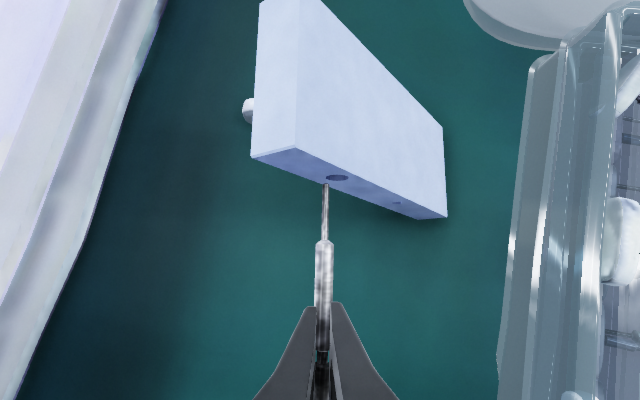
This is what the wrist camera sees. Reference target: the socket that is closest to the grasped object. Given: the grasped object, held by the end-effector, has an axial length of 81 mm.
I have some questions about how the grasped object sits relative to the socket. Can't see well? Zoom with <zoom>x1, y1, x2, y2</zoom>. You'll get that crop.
<zoom>250, 140, 380, 270</zoom>
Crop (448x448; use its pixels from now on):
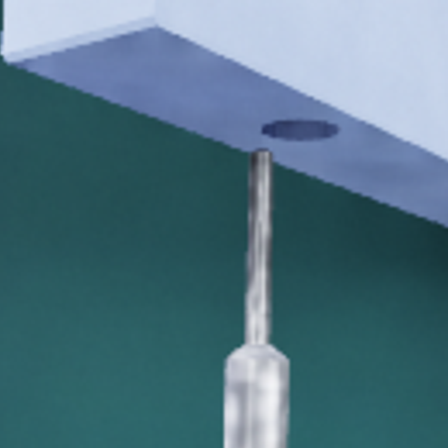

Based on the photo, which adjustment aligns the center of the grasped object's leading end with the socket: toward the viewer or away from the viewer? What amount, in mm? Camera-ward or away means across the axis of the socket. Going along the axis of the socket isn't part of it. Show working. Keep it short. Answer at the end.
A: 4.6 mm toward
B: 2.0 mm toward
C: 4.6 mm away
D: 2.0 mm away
Leading end at x=261, y=149, socket at x=300, y=130
Gap along the axis ≈ 3.2 mm
Pushed straight in, it lands at x=262, y=116
Its miss has a component of 13.7 px toward the viewer
Scale that way ≈ 2.96 px/mm
Offset = 13.7 / 2.96 = 4.6 mm
Answer: C

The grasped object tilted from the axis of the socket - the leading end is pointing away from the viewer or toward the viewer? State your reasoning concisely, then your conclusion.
If it were straight, the grasped object would be seen about 75° from end-on
It's seen about 83° from end-on
Its tail end leans 83 - 75 = 8° away from the viewer, so its leading end points toward the viewer
Answer: Toward

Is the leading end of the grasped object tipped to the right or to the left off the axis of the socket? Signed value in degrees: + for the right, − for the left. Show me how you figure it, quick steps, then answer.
Leading end at x=261, y=149
20 mm back along its center line: x=257, y=368
If it were straight, that would be at x=258, y=368
The difference has a component of 2.0 px to the left
At about 11.16 px/mm, that's 2.0 / 11.16 = 0.2 mm
Its tail end leans asin(0.2 / 20) = 1° that way, so its leading end points to the right
Answer: +1
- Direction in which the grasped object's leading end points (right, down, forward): [0.02, -1.00, 0.08]
